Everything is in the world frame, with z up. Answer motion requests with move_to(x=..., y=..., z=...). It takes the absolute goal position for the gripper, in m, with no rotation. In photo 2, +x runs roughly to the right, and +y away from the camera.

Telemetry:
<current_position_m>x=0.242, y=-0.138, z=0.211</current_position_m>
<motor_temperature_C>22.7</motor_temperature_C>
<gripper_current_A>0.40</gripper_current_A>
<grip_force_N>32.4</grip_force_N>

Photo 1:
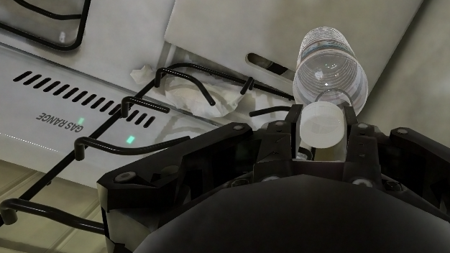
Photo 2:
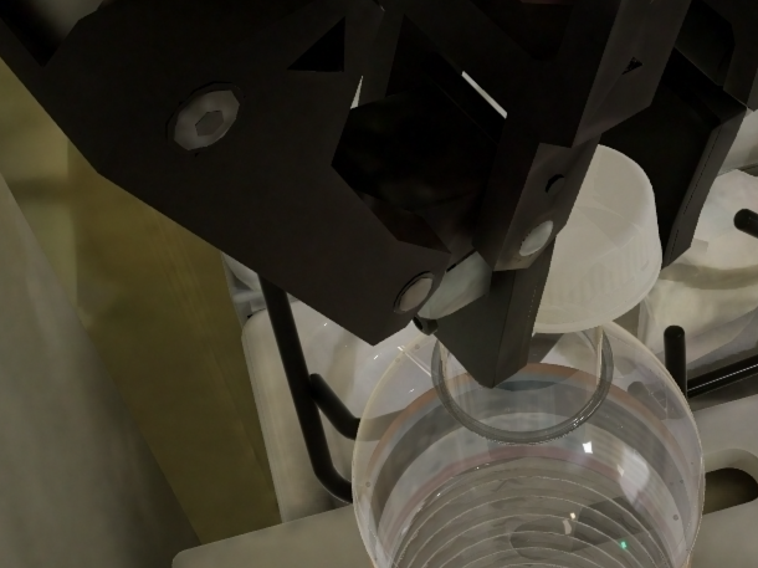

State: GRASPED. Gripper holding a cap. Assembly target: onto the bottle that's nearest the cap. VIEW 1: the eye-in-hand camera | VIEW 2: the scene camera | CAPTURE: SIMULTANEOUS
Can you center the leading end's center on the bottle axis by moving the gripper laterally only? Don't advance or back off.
move_to(x=0.235, y=-0.144, z=0.211)
